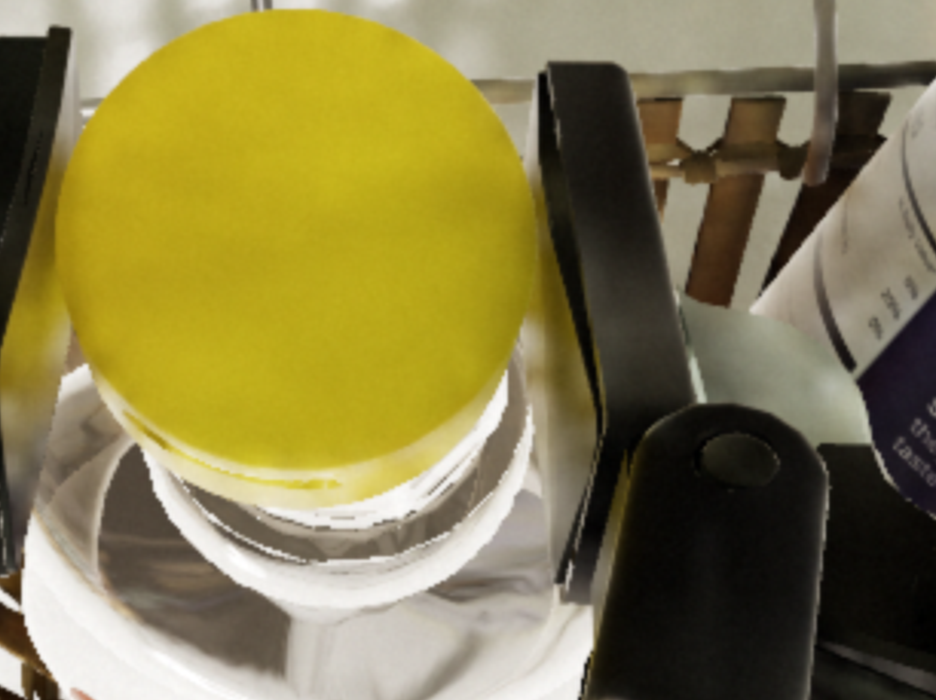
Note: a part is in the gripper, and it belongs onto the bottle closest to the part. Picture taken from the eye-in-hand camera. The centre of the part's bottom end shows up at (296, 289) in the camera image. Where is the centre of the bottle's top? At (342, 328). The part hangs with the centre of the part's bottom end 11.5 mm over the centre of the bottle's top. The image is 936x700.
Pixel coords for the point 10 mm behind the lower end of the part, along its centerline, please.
(296, 253)

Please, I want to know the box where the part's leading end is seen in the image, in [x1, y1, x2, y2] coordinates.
[75, 82, 517, 510]

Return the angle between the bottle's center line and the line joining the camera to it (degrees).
14

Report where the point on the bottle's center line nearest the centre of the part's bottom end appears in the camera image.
(347, 291)

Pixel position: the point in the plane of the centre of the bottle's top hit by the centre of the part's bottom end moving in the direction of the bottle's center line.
(295, 326)

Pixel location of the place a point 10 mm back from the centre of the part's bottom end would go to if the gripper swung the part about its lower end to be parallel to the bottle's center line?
(297, 253)

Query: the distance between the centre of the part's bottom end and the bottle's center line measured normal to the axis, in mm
4.0
